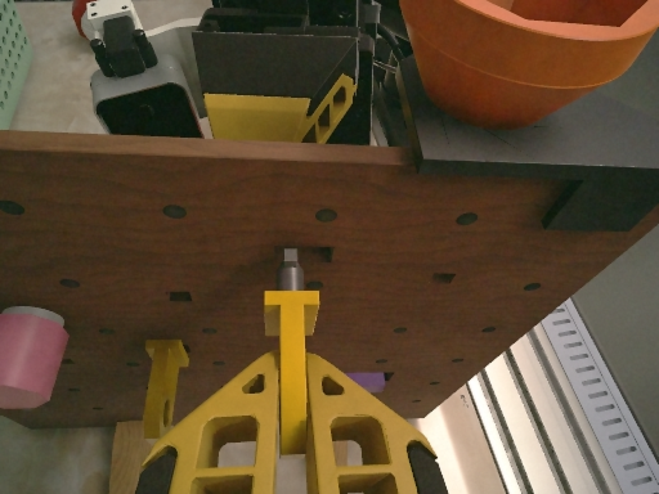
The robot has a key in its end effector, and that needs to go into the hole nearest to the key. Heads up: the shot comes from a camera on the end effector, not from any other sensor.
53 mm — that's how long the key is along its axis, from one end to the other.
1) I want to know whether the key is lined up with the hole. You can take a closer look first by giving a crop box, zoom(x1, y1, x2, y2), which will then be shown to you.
zoom(140, 200, 410, 470)
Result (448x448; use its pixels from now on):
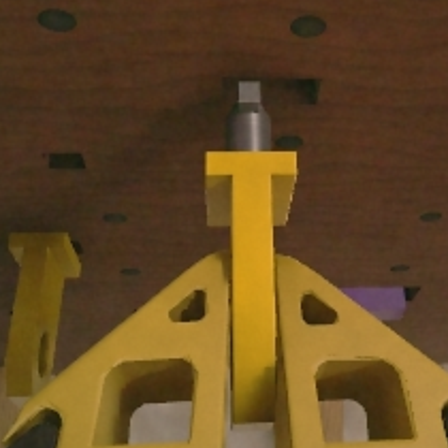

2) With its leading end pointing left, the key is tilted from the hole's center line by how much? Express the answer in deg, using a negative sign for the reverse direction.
1

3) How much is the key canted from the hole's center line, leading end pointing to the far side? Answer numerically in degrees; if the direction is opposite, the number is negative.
-3

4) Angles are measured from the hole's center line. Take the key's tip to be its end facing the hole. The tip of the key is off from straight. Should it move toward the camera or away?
away

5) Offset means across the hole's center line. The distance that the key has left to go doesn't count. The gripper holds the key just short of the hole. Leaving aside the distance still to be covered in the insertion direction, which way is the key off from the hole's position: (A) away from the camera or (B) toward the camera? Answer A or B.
B

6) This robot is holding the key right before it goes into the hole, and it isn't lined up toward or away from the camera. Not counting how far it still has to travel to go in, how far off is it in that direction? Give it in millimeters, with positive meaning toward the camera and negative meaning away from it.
+3 mm
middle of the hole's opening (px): (270, 90)
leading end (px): (247, 102)
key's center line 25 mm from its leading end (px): (249, 239)
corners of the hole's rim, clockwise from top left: (222, 76), (321, 78), (315, 103), (222, 102)
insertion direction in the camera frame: [-0.05, -0.84, 0.54]
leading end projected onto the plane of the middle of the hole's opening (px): (247, 81)
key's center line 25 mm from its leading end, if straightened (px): (247, 236)
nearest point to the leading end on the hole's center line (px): (271, 112)
